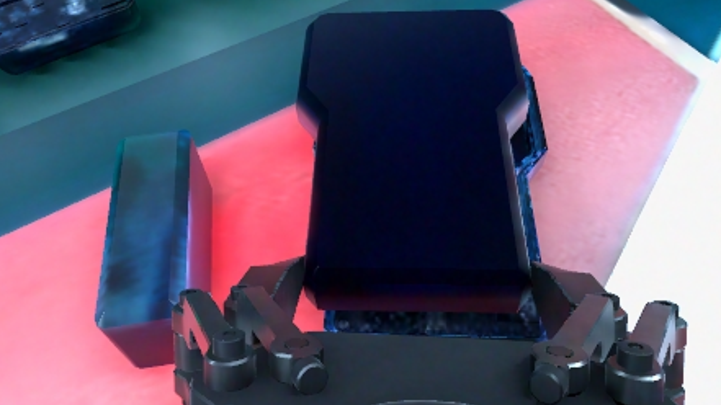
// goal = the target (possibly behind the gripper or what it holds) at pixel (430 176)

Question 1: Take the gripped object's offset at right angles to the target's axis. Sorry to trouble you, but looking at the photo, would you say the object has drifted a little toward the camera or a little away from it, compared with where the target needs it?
away
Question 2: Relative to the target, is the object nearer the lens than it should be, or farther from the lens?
Farther
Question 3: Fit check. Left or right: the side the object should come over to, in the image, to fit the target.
Right
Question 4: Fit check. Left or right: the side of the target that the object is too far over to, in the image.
Left
